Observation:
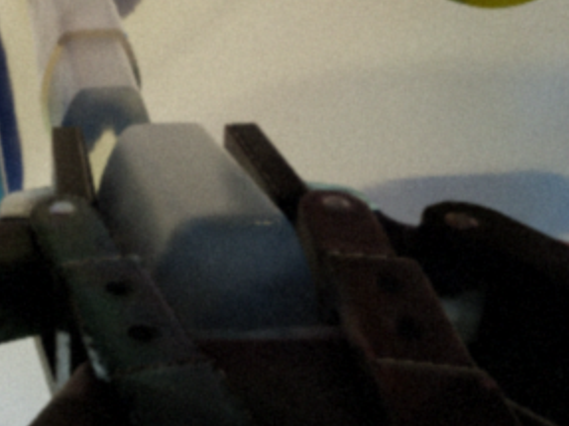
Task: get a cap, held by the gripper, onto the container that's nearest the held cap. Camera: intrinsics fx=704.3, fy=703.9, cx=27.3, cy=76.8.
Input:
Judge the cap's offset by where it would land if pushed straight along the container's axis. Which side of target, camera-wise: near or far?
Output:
Near.

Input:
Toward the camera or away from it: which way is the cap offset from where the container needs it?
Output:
Toward

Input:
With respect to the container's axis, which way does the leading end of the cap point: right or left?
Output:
left

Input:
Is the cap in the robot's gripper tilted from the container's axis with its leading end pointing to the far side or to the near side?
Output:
far side

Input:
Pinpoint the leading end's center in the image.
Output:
(161, 224)

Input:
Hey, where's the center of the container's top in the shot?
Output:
(104, 153)

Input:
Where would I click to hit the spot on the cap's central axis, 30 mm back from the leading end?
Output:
(202, 304)

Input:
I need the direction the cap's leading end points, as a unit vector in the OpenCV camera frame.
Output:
[-0.05, -0.25, 0.97]

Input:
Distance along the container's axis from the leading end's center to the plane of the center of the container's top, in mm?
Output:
33.4 mm

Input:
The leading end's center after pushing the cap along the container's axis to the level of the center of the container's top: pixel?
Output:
(133, 133)
